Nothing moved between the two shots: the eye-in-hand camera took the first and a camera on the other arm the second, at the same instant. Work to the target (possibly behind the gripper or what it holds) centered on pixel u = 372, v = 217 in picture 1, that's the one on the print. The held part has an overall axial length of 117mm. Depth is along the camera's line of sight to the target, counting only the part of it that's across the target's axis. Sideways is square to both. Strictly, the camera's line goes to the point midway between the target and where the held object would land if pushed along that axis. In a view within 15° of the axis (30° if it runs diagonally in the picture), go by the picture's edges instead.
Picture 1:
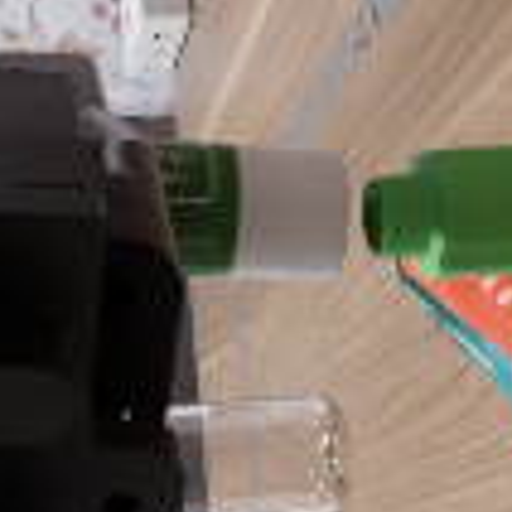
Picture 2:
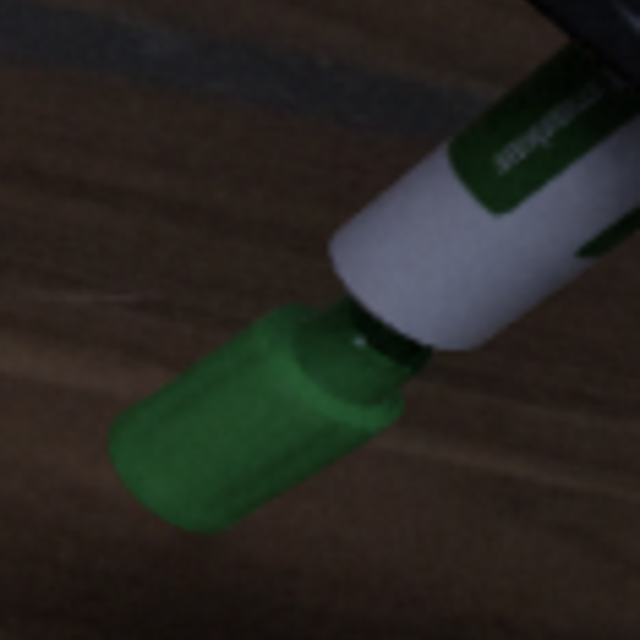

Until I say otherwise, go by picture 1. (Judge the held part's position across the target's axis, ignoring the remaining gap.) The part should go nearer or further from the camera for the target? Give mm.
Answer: Nearer, 2.8 mm.

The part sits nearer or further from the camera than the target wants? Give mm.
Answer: Further, 2.8 mm.

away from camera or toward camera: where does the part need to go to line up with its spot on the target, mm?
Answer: toward camera, 2.8 mm

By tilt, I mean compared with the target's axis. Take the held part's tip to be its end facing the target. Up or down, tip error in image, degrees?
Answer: Down 5°

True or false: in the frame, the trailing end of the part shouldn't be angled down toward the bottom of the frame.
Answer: False

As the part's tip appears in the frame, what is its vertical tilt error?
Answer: Tip tilted down
